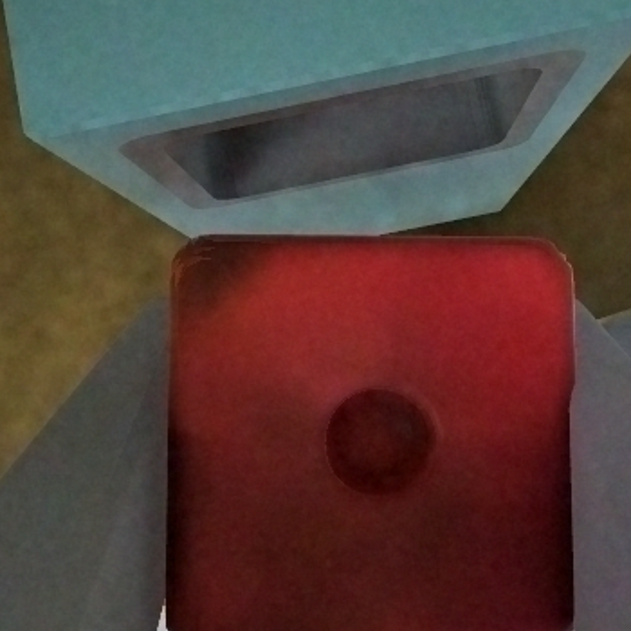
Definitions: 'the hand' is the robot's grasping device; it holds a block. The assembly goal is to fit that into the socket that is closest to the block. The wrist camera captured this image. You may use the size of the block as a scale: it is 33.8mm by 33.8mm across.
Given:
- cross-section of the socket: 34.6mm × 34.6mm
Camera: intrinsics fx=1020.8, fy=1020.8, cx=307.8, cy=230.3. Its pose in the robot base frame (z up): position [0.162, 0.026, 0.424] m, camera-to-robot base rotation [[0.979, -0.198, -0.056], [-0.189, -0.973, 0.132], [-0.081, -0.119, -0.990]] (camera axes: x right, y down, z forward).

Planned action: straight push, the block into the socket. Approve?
Not yet. Tilt the block's rear end 11° to the right, pivoting on its leading end. Roll it 8° anticlockwise, as seen from its rear end. Move the block 2.2 mm to the right and 4.9 mm away from the viewer. Then guide it straight in.

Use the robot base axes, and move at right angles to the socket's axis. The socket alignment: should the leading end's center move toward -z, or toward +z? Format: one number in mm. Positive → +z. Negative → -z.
-4.9

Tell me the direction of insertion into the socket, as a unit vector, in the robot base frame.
[0.00, 1.00, 0.00]

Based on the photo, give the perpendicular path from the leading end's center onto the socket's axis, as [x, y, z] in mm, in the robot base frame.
[2.2, 0.0, -4.9]

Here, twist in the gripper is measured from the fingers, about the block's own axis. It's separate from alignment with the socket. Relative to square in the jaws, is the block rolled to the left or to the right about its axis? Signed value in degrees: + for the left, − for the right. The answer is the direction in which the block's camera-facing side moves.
-7

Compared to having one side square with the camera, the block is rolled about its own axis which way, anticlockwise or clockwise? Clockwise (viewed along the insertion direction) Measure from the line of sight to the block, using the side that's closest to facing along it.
Clockwise

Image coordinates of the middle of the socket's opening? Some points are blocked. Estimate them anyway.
[355, 144]

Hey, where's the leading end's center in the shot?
[353, 249]

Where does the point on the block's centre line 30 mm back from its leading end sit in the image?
[354, 566]

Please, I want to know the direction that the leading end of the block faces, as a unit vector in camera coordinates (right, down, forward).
[0.00, -0.99, 0.11]

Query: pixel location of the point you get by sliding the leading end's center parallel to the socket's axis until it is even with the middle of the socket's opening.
[331, 139]
